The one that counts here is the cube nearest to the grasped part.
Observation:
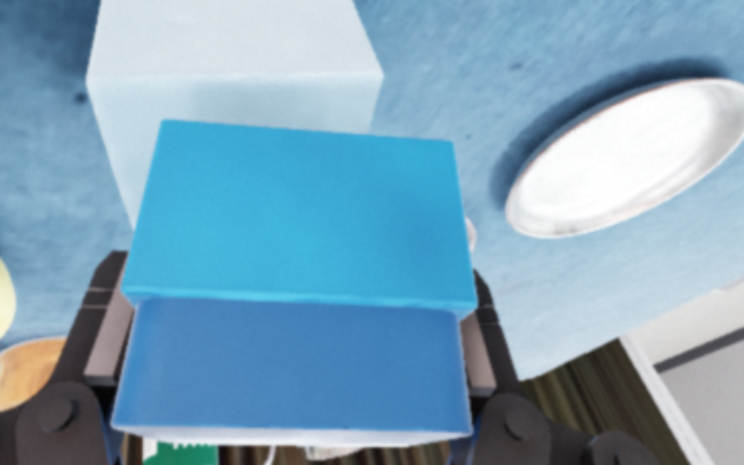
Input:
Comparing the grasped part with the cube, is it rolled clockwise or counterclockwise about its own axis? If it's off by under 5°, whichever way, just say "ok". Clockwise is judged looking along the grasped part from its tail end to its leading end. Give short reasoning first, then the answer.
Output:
Across its leading end, its midline runs from [181, 191] to [417, 206]
Matched to the cube, that would run from [180, 189] to [416, 207]
So it's rolled about 2° counterclockwise
So: ok
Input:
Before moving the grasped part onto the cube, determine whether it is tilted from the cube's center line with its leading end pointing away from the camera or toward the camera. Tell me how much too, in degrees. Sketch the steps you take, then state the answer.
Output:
If it were straight, the grasped part would be seen about 55° from end-on
It's seen about 62° from end-on
Its tail end leans 62 - 55 = 7° away from the camera, so its leading end points toward the camera
So: Toward, 7°
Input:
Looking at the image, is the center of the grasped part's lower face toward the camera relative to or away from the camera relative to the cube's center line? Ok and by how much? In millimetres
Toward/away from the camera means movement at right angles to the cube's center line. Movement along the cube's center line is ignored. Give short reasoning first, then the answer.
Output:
Leading end at [302, 199], cube at [243, 177]
Gap along the axis ≈ 11.7 mm
Pushed straight on, it lands at [295, 165]
Its miss has a component of 4.7 px toward the camera
Scale that way ≈ 2.26 px/mm
Offset = 4.7 / 2.26 = 2.1 mm
So: Toward, 2.1 mm
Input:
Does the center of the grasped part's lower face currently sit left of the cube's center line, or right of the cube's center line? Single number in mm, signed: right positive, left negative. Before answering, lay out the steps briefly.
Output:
Leading end at [302, 199], cube at [243, 177]
Gap along the axis ≈ 11.7 mm
Pushed straight on, it lands at [295, 165]
Its miss has a component of 53.0 px right
Scale that way ≈ 3.63 px/mm
Offset = 53.0 / 3.63 = 14.6 mm
So: 14.6
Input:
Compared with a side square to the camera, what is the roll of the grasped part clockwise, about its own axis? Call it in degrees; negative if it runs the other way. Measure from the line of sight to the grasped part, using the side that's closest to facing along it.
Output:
3
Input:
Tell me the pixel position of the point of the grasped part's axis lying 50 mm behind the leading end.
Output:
[292, 409]
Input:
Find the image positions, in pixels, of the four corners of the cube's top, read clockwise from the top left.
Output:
[83, 87], [382, 78], [340, 232], [138, 253]
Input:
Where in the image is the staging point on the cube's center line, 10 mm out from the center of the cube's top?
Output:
[246, 207]
